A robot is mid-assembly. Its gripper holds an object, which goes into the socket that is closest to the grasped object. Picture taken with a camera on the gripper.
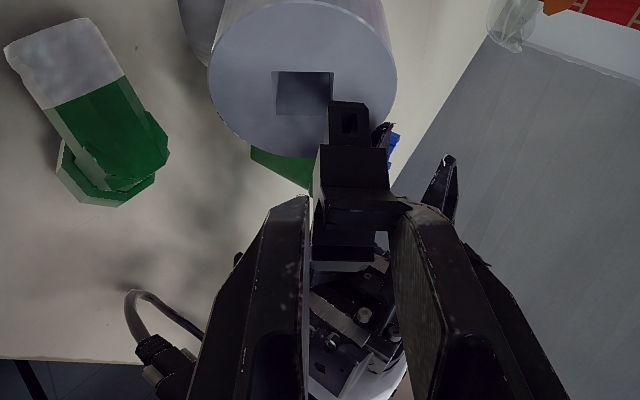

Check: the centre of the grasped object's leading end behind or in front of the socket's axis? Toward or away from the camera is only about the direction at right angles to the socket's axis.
in front
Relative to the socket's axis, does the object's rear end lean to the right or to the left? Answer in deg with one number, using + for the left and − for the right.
0
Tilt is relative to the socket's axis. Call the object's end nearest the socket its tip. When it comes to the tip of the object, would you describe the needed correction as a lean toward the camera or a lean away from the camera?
Away
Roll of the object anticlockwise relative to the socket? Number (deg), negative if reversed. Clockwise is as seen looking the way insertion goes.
-6
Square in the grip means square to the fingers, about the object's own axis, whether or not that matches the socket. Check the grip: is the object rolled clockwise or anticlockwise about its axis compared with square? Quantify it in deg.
clockwise, 7°
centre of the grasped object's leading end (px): (345, 109)
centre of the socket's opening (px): (302, 94)
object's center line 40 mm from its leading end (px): (351, 233)
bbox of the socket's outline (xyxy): [270, 71, 334, 116]
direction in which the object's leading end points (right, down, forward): [-0.01, -0.90, 0.44]
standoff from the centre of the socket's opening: 10.0 mm
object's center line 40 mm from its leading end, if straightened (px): (352, 218)
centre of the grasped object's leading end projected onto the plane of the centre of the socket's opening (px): (343, 89)
